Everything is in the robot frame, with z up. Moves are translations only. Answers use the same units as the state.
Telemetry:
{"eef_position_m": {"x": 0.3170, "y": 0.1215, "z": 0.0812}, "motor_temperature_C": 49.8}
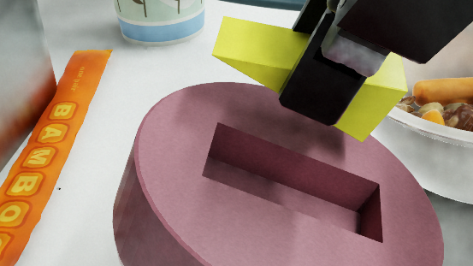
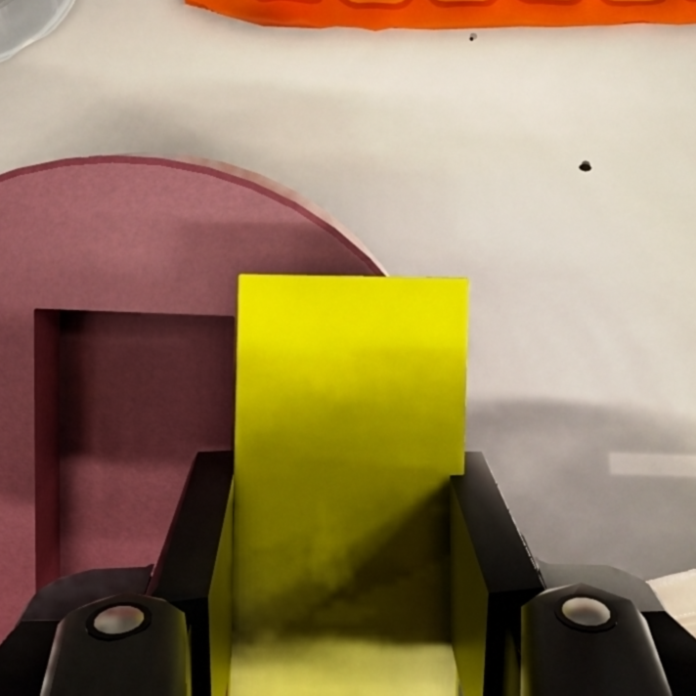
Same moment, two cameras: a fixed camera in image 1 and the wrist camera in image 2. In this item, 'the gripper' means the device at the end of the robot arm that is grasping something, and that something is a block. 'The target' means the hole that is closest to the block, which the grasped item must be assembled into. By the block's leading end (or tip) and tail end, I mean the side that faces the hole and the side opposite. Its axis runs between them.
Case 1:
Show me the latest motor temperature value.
49.8 C
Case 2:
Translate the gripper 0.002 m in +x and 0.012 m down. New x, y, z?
{"x": 0.3190, "y": 0.1215, "z": 0.0692}
